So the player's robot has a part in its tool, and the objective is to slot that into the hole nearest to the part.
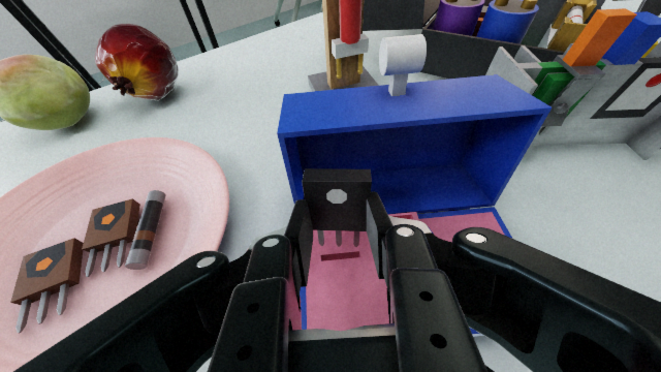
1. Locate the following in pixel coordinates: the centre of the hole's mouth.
(340, 256)
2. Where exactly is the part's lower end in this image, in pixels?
(339, 246)
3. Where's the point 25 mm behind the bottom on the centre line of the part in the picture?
(338, 218)
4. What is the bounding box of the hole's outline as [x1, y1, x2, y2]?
[320, 251, 360, 261]
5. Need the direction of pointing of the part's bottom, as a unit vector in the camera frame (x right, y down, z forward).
[0.04, 0.75, 0.67]
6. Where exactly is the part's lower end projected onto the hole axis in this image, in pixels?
(339, 248)
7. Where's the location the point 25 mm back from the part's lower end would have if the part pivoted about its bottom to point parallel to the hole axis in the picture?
(337, 226)
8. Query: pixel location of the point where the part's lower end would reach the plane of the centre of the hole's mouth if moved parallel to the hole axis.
(339, 254)
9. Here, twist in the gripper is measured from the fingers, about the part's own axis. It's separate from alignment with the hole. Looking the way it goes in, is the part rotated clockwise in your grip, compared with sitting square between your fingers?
Yes
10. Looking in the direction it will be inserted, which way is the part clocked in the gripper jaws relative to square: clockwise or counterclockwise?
Clockwise
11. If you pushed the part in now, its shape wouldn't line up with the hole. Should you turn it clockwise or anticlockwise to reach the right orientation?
Turn it anticlockwise.
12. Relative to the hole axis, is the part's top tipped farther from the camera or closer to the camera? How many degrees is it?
11.3 degrees farther
